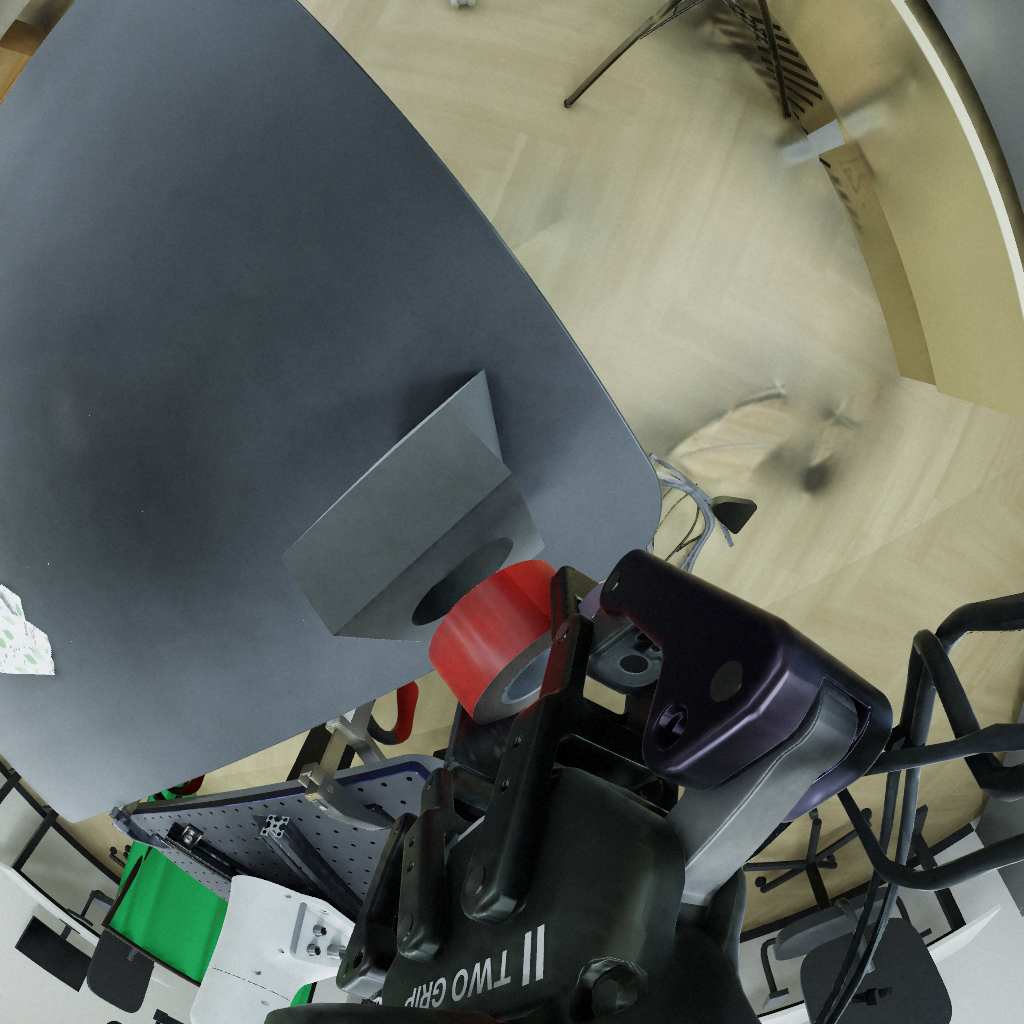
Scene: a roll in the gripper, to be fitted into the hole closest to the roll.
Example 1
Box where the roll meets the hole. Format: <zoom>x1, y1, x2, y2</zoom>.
<zoom>220, 420, 600, 800</zoom>
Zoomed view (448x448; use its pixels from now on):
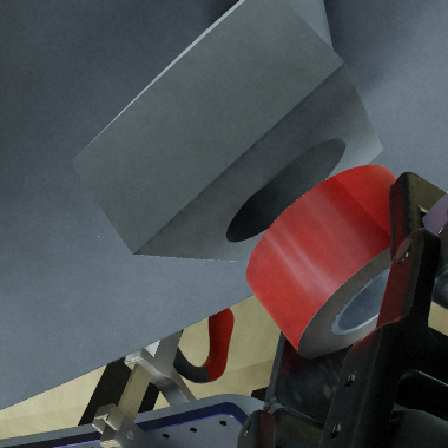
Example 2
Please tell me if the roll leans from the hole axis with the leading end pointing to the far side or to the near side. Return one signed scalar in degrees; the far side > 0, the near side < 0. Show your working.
If it were straight, the roll would be seen about 81° from end-on
It's seen about 66° from end-on
Its rear end leans 81 - 66 = 15° to the near side, so its leading end points to the far side
So: 15
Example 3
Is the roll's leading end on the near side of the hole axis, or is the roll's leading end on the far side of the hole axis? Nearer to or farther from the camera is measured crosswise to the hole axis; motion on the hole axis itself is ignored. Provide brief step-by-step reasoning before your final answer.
Leading end at (323, 233), hole at (287, 192)
Gap along the axis ≈ 24.5 mm
Pushed straight in, it lands at (269, 170)
Its miss has a component of 28.4 px to the near side
Scale that way ≈ 0.87 px/mm
Offset = 28.4 / 0.87 = 32.6 mm
So: Near side
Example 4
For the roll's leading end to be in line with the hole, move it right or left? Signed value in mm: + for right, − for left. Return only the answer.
0.1
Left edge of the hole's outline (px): (229, 241)
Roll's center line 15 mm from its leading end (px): (356, 271)
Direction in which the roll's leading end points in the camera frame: [-0.60, -0.59, 0.53]
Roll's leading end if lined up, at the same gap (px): (334, 245)
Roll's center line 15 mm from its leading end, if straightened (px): (358, 273)
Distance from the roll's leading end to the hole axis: 32.7 mm
